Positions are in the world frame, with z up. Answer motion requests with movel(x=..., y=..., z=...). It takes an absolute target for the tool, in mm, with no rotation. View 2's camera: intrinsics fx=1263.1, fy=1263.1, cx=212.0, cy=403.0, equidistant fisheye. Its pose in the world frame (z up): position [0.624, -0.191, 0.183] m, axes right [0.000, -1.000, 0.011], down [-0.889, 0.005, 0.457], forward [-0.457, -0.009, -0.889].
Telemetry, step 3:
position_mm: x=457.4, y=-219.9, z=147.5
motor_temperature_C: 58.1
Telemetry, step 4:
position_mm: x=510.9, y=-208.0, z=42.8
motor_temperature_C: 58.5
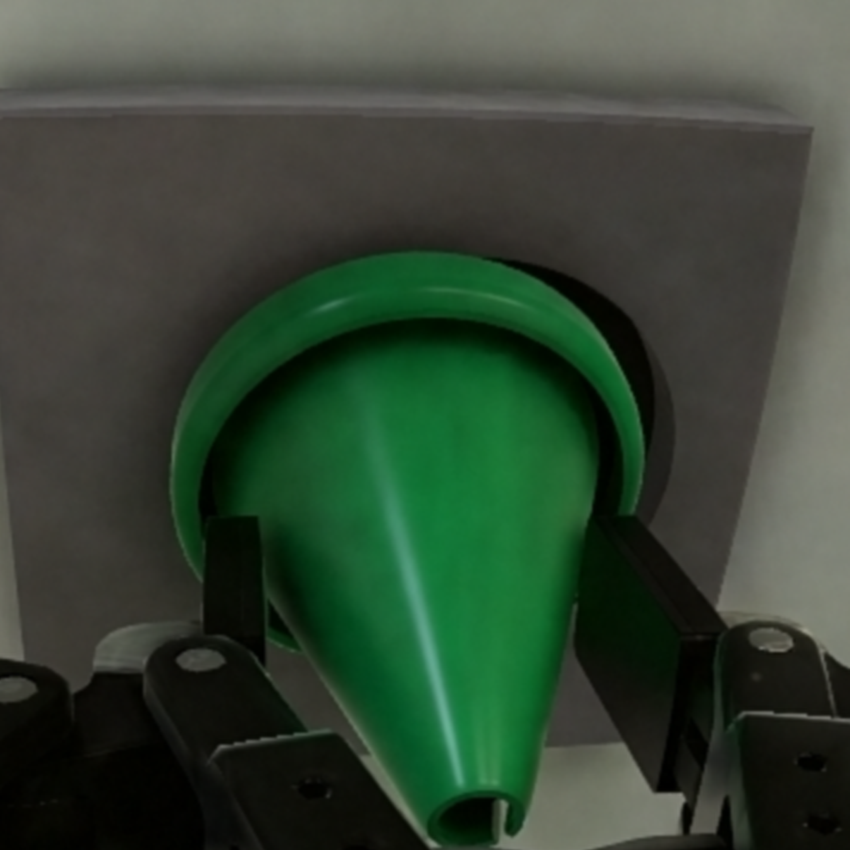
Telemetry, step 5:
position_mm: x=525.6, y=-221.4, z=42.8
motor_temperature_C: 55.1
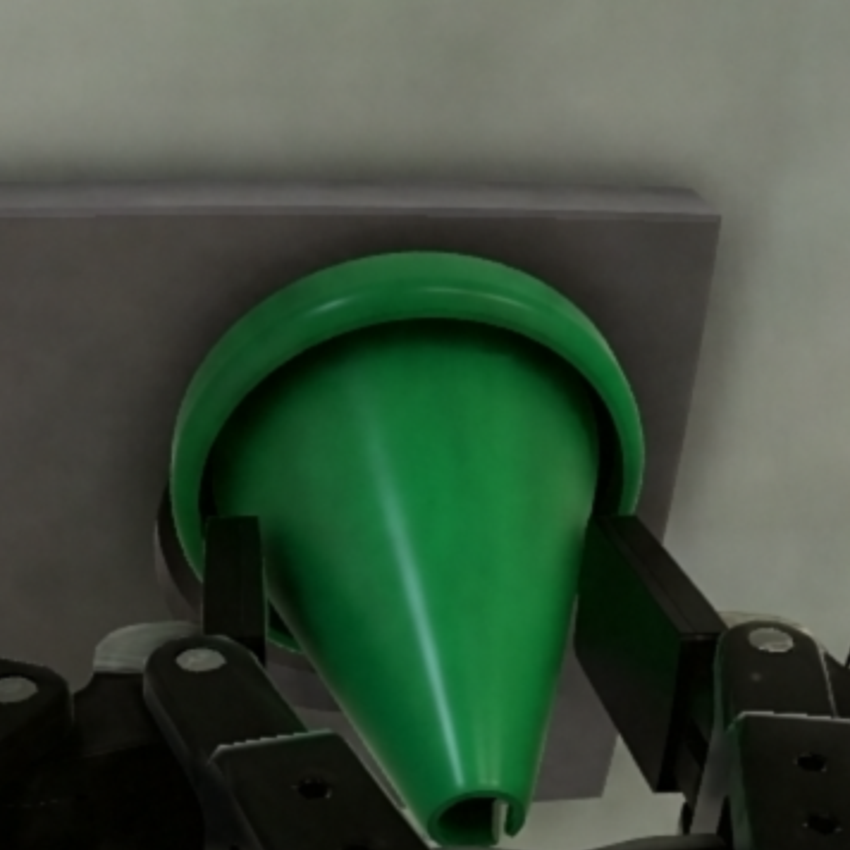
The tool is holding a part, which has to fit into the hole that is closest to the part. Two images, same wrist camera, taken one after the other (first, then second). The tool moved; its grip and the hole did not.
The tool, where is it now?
x=525.6, y=-221.4, z=42.8
